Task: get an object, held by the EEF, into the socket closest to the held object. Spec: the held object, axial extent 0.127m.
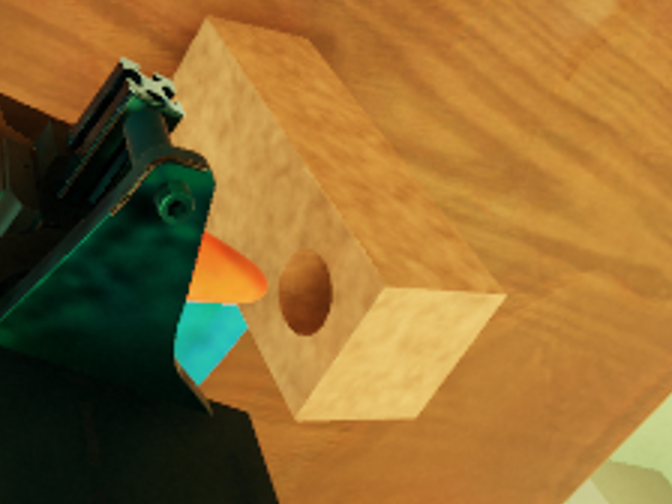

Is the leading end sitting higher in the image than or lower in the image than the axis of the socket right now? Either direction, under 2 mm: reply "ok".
ok

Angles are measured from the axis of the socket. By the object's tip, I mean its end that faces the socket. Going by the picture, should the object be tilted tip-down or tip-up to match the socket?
tip-up

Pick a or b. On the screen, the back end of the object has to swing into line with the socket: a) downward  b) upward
a

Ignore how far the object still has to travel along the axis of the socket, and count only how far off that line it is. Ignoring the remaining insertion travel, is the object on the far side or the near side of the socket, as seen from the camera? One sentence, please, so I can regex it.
It is on the far side.

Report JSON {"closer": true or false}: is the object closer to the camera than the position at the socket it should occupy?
{"closer": false}

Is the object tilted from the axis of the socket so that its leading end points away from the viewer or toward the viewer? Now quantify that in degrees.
away, 3°

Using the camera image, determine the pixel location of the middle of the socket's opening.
[304, 291]

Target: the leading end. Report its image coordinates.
[263, 288]

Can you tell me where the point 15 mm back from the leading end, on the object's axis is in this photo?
[213, 271]

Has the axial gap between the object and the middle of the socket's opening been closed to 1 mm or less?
no

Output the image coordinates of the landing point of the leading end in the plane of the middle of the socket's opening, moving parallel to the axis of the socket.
[297, 290]

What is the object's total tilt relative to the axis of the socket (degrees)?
12°
